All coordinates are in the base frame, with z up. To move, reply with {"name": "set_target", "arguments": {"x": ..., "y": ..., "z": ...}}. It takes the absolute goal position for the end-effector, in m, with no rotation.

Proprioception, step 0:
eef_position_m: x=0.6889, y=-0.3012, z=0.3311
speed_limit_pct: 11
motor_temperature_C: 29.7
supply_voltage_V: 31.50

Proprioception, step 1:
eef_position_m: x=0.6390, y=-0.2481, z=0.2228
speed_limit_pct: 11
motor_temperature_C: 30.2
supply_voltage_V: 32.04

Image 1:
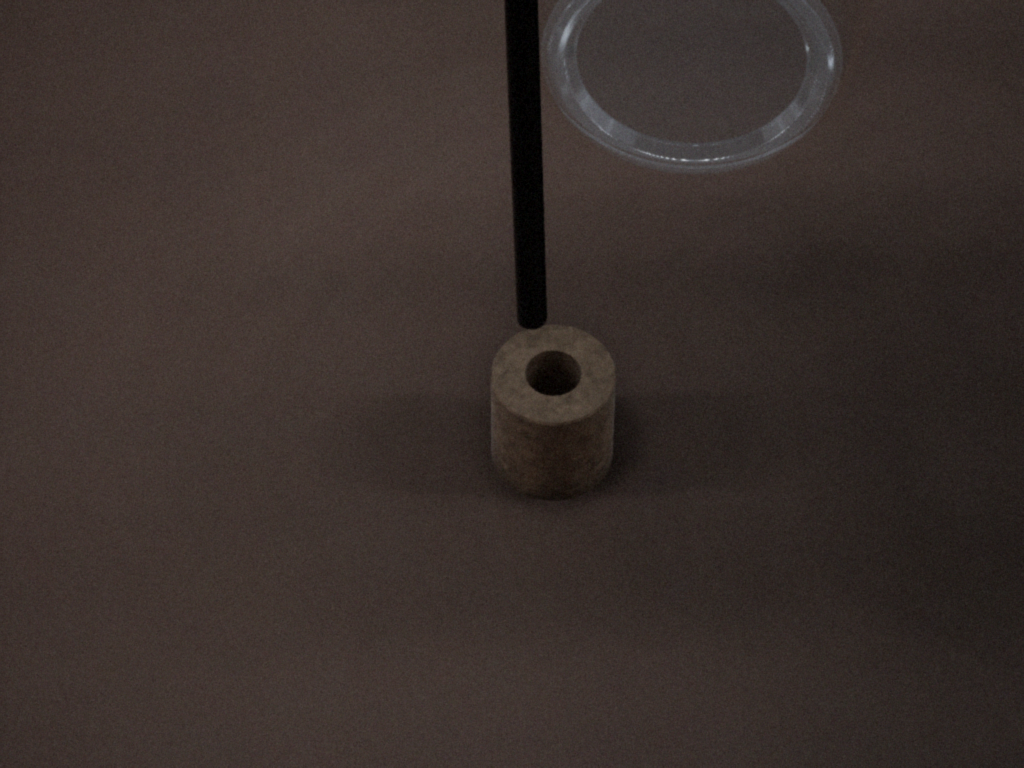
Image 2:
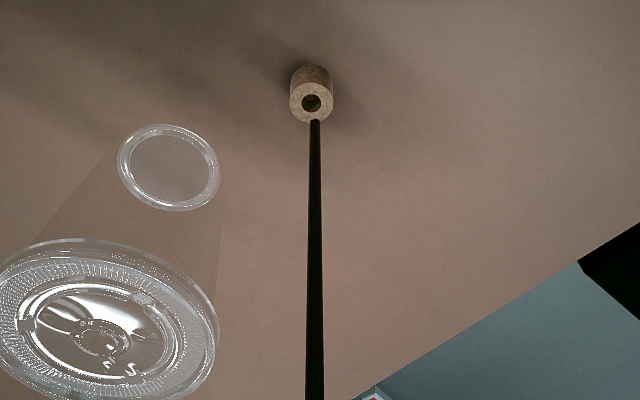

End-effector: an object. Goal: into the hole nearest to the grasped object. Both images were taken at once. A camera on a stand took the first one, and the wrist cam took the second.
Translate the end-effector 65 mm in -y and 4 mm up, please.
{"name": "set_target", "arguments": {"x": 0.6390, "y": -0.3131, "z": 0.2268}}
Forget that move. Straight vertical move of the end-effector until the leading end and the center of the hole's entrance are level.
{"name": "set_target", "arguments": {"x": 0.6390, "y": -0.2481, "z": 0.2075}}
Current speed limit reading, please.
11%
